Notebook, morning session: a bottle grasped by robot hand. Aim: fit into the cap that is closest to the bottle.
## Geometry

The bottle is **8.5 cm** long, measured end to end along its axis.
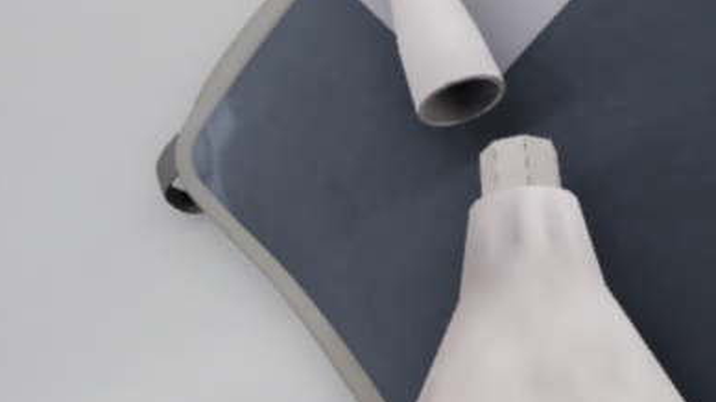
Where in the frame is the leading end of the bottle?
(518, 153)
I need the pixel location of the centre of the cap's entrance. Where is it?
(462, 101)
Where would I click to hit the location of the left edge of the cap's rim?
(425, 116)
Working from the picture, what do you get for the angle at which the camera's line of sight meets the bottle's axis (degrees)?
64°
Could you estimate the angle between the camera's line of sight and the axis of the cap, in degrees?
63°
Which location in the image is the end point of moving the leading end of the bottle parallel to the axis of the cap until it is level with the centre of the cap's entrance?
(487, 80)
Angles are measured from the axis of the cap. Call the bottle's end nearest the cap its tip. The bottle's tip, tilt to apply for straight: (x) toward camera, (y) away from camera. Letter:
x
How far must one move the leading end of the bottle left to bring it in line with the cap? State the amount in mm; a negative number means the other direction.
5
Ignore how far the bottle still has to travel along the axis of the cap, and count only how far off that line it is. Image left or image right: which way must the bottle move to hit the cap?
Image left
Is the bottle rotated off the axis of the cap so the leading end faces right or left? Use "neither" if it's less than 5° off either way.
Right
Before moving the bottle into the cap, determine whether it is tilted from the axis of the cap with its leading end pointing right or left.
Right
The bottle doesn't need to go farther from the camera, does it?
Yes, it does.
